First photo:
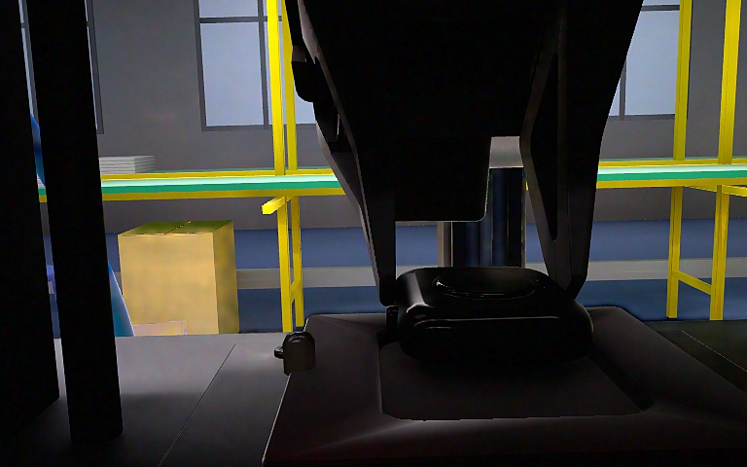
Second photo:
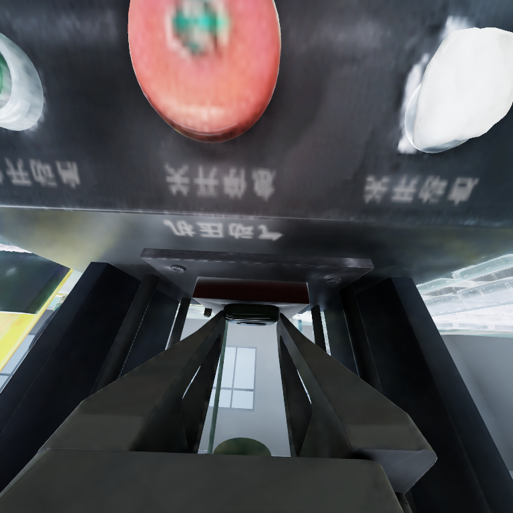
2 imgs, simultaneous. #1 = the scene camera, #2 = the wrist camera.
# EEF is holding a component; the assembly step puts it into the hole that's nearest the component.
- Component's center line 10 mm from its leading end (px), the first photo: (483, 286)
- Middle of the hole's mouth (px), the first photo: (492, 361)
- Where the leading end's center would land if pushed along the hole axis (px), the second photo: (252, 307)

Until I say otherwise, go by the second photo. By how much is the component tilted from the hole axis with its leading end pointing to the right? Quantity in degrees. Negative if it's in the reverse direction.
-1
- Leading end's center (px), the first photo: (482, 329)
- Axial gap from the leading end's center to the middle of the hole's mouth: 0.0012 m
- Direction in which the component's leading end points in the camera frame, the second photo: [0.03, -0.88, 0.48]
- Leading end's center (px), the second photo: (252, 309)
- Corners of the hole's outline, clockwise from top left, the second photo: (218, 303), (283, 306), (275, 317), (229, 314)

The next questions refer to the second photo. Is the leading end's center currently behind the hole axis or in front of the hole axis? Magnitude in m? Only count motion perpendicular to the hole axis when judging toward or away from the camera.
In front, 0.0169 m

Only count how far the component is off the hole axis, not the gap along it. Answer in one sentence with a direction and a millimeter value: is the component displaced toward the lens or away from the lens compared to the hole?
It is displaced 16.9 mm toward the lens.

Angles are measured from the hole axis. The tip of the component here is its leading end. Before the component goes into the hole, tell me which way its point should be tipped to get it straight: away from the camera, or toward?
Away

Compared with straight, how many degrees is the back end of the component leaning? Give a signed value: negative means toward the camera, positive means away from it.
+2°
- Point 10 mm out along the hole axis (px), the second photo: (250, 323)
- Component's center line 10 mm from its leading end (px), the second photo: (251, 322)
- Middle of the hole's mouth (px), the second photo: (251, 311)
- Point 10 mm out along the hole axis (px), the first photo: (493, 312)
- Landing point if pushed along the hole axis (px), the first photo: (482, 335)

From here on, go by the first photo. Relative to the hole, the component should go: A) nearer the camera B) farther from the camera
A

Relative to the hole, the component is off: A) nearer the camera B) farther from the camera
B
